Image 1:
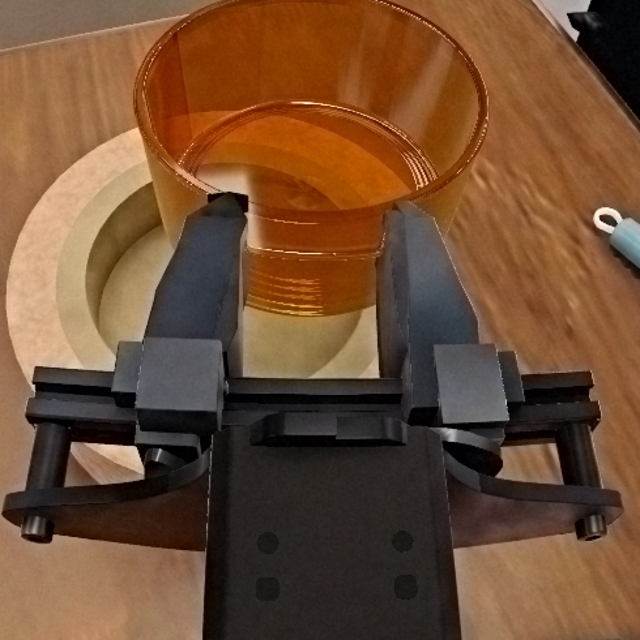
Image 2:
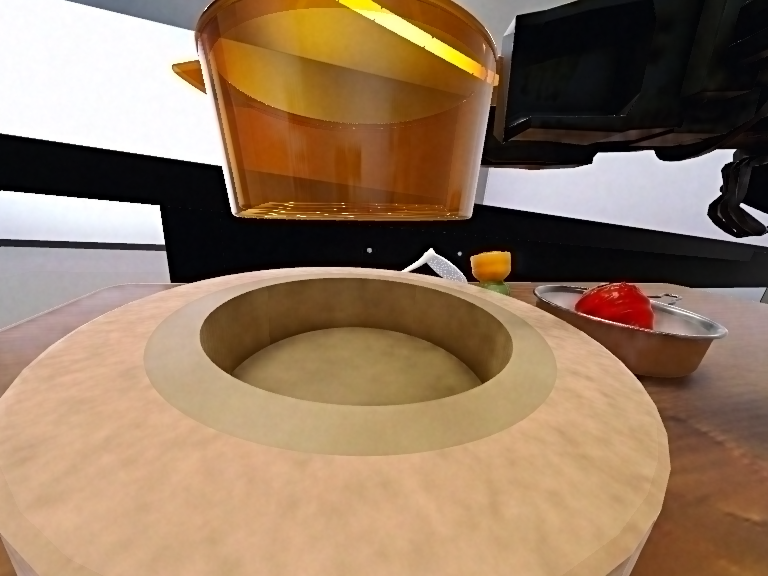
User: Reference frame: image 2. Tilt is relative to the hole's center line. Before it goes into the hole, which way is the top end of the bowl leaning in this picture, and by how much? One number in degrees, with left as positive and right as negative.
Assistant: 4°
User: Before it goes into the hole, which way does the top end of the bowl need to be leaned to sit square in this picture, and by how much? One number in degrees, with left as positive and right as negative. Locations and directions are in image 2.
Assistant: -4°
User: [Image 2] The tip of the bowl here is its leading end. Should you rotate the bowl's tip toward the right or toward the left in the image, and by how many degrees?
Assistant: Toward the left, 4°
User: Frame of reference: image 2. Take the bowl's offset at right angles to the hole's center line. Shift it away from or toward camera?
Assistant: Toward
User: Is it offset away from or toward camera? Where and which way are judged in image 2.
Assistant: Away
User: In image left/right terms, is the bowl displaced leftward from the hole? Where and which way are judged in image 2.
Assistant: Yes
